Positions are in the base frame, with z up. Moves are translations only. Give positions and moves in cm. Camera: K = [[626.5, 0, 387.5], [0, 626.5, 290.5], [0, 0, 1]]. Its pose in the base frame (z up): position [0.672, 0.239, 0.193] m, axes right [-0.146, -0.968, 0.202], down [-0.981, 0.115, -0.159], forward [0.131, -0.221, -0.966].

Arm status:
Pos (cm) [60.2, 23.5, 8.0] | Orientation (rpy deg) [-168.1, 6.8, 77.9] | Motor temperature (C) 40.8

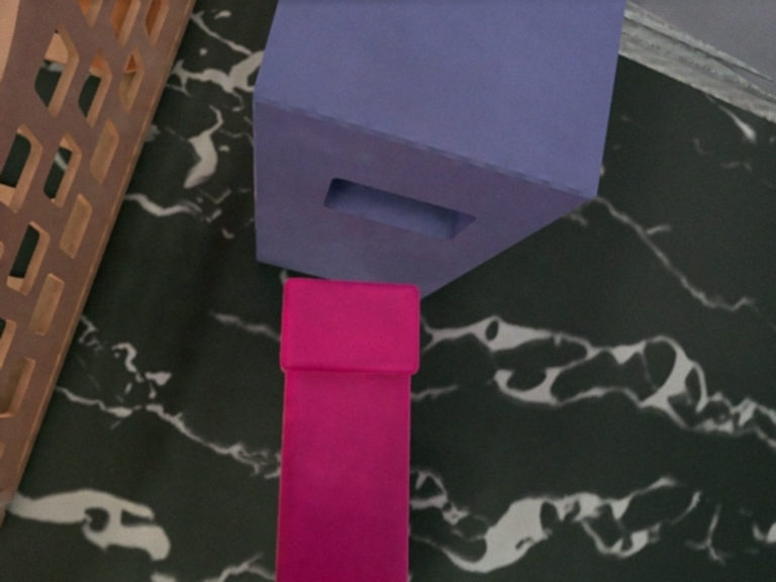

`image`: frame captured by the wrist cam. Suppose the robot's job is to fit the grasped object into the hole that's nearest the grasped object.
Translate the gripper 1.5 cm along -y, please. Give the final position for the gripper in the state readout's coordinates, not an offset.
[60.2, 22.0, 8.0]
